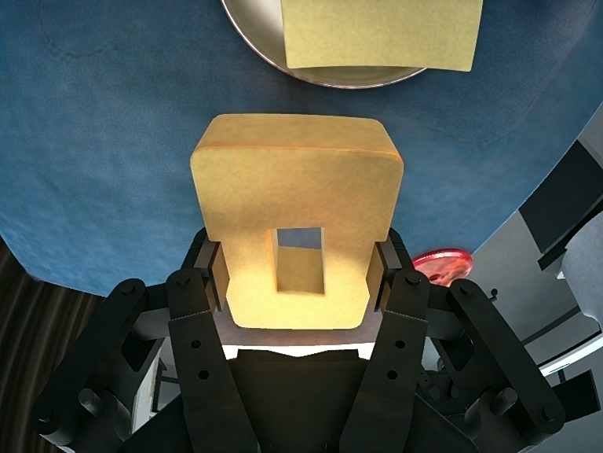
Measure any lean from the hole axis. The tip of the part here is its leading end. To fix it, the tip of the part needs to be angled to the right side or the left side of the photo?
It needs to be angled to the right side.
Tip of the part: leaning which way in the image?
Left
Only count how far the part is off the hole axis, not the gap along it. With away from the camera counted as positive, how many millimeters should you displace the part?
5 mm
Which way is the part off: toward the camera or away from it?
Toward the camera, 5 mm.
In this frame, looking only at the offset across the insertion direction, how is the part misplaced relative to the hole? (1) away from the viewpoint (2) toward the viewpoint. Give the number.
2
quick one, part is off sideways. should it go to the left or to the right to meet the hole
to the right
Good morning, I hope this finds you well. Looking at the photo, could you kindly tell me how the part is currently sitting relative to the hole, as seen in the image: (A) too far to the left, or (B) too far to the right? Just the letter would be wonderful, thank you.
A
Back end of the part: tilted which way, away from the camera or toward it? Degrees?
Away from the camera, 8°
